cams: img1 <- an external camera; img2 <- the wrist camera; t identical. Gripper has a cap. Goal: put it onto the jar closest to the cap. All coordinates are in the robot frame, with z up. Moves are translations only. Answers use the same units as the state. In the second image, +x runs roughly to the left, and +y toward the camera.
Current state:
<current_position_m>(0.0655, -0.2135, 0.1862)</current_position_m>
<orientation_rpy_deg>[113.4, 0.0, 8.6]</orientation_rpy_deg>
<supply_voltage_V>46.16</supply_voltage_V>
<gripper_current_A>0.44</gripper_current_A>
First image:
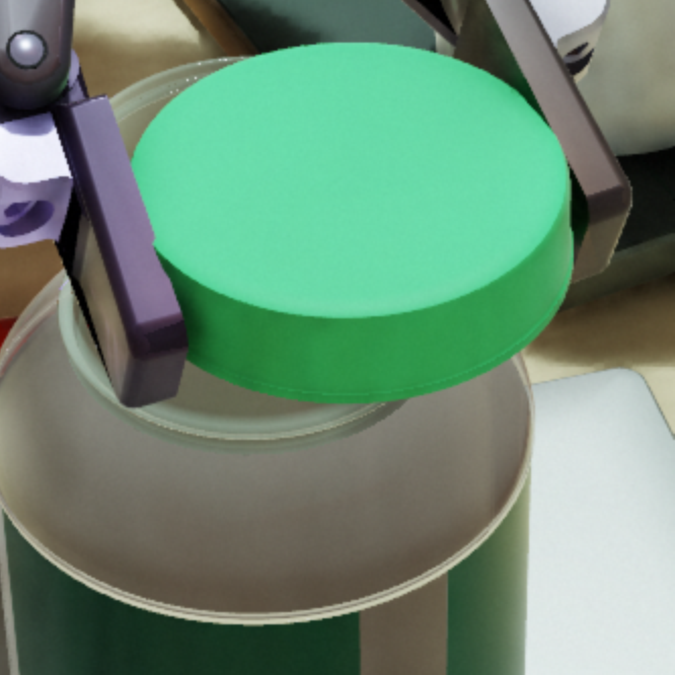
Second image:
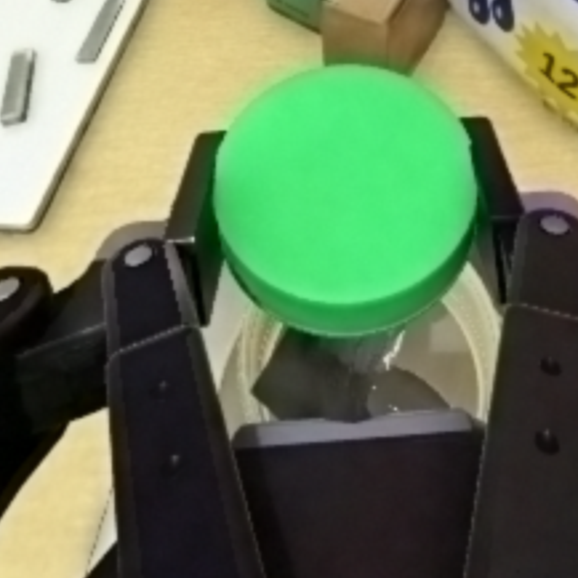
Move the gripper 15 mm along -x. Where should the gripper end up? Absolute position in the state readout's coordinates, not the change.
(0.0505, -0.2135, 0.1862)
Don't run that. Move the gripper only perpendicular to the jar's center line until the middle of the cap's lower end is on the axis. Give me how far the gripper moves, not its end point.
(-0.0073, 0.0265, 0.0000)
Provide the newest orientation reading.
[113.4, 0.0, 8.6]
